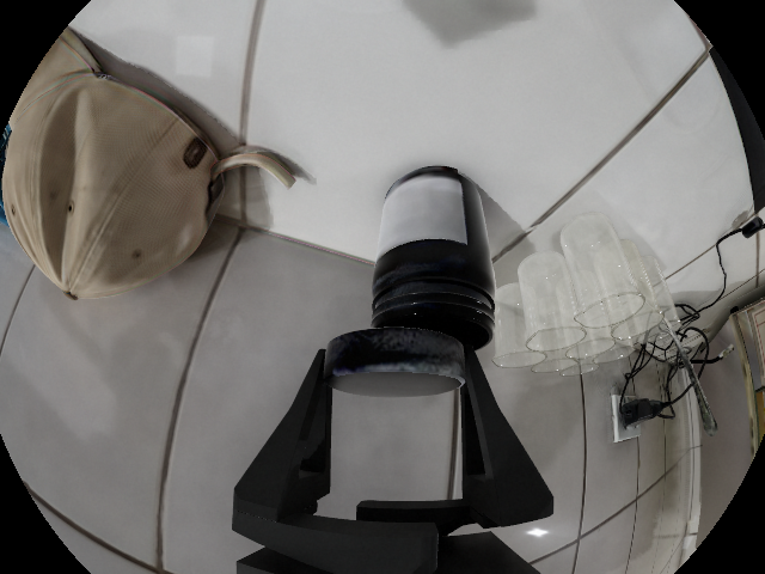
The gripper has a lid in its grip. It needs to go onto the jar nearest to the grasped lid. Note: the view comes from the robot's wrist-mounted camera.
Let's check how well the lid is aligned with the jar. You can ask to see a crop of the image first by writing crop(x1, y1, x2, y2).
crop(260, 170, 570, 480)
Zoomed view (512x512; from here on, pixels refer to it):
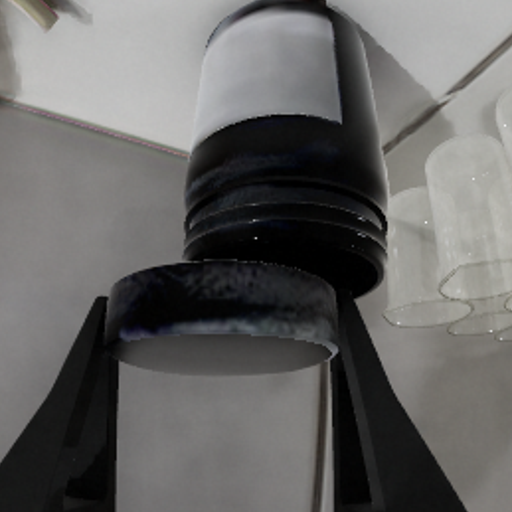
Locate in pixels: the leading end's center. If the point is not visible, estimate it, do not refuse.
(221, 303)
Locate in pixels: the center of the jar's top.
(284, 281)
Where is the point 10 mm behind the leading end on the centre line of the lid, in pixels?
(221, 337)
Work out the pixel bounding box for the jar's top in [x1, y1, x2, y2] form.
[184, 237, 385, 311]
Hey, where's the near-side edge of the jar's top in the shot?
(294, 237)
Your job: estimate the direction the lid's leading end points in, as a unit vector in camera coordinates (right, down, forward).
[0.03, -0.85, 0.52]
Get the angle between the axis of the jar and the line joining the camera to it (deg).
69
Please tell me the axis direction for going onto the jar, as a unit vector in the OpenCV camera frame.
[0.10, -0.85, 0.51]
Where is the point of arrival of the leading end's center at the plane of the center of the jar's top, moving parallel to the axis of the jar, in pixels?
(223, 282)
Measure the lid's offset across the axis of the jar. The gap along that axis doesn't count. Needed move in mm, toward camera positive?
3.2 mm
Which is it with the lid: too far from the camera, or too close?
Too far from the camera, 3.2 mm.
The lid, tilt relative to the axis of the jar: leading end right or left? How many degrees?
4° left
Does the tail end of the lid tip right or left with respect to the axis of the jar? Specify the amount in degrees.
4° right
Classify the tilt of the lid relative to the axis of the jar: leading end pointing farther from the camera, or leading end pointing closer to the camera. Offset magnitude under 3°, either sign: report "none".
none
